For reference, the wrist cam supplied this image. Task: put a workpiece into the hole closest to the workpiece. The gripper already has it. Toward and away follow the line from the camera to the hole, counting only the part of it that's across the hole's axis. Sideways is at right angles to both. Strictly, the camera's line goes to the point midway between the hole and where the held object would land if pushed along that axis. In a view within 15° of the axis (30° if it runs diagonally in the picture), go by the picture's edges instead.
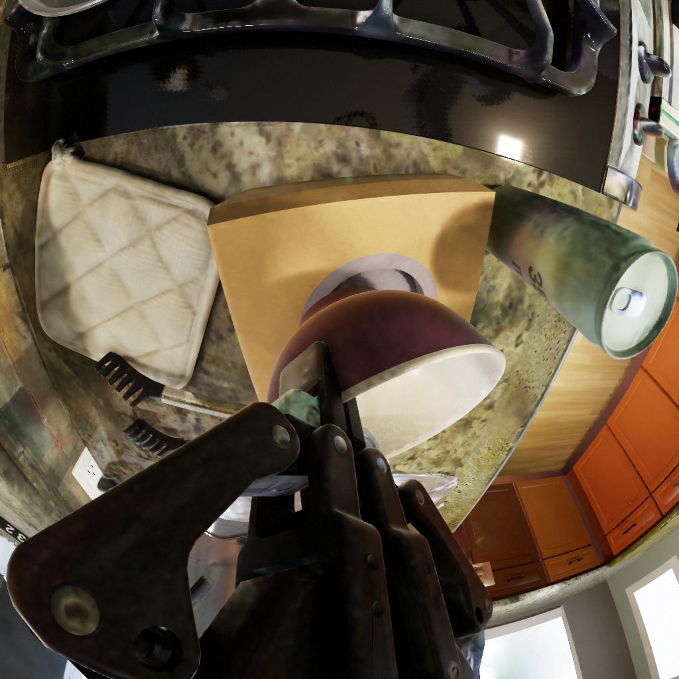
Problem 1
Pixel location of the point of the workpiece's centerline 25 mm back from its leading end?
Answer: [361, 358]
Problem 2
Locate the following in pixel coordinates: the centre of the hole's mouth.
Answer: [372, 320]
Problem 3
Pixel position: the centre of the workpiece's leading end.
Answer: [343, 321]
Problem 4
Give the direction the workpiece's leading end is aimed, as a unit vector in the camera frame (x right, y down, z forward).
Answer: [-0.35, -0.76, 0.54]
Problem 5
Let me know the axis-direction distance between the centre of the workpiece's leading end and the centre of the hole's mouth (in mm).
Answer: 8.9
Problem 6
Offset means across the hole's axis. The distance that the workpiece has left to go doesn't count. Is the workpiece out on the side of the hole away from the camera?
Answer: No
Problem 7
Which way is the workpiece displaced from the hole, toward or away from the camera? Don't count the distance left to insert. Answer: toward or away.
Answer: toward
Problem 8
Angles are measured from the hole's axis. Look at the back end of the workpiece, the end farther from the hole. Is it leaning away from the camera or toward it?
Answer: Away
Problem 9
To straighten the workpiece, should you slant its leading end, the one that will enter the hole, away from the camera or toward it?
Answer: away
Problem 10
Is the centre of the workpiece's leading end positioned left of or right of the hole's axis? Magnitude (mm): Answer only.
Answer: 14.6 mm left
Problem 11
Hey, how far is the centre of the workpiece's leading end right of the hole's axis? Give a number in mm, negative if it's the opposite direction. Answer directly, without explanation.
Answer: -14.6
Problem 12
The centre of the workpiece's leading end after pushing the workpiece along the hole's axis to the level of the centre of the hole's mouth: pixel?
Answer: [339, 312]
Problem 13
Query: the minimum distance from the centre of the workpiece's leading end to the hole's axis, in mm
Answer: 22.9
